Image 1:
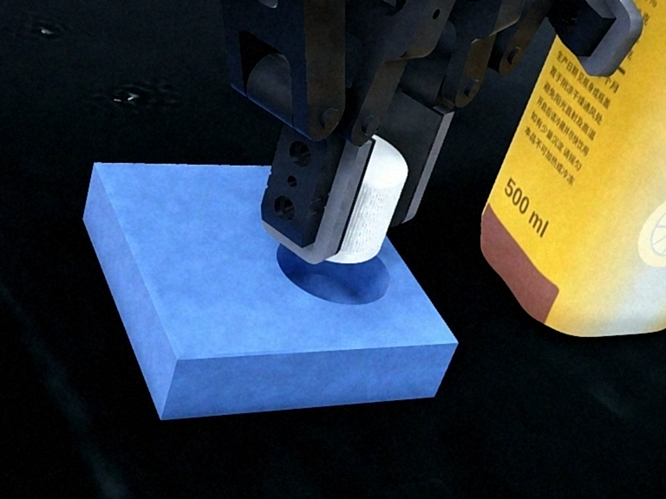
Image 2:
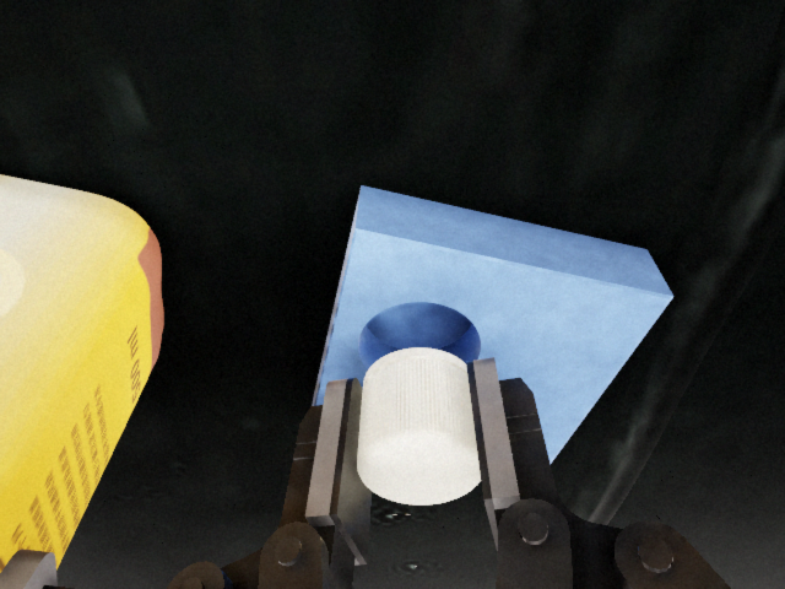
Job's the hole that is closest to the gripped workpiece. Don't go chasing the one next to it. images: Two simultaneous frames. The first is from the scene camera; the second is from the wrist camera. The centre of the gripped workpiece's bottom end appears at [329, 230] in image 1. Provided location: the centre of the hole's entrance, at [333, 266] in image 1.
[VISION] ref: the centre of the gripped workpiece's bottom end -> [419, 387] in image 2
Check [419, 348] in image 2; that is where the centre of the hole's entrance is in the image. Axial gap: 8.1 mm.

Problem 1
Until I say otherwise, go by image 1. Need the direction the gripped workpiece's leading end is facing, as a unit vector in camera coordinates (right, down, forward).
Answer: [-0.27, 0.79, 0.55]

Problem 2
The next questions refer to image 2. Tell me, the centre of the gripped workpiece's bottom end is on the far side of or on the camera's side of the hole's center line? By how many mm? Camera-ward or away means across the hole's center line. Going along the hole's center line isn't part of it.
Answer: Far side, 6 mm

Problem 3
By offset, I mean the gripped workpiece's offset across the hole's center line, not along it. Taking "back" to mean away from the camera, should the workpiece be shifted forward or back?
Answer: forward

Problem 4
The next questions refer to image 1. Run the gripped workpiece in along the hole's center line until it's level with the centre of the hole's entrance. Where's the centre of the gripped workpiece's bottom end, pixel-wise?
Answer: [321, 254]

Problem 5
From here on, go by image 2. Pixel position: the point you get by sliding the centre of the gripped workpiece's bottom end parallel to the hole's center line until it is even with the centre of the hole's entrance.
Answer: [418, 364]

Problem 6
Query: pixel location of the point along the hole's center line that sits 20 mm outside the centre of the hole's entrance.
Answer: [420, 409]

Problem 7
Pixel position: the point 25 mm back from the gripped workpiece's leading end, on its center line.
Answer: [421, 472]

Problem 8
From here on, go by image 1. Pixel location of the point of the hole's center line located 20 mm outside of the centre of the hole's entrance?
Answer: [354, 207]

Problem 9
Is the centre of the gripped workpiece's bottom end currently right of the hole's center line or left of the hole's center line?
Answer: Left

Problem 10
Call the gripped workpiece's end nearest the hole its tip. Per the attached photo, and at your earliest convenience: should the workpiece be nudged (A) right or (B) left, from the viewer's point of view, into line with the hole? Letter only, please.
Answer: A
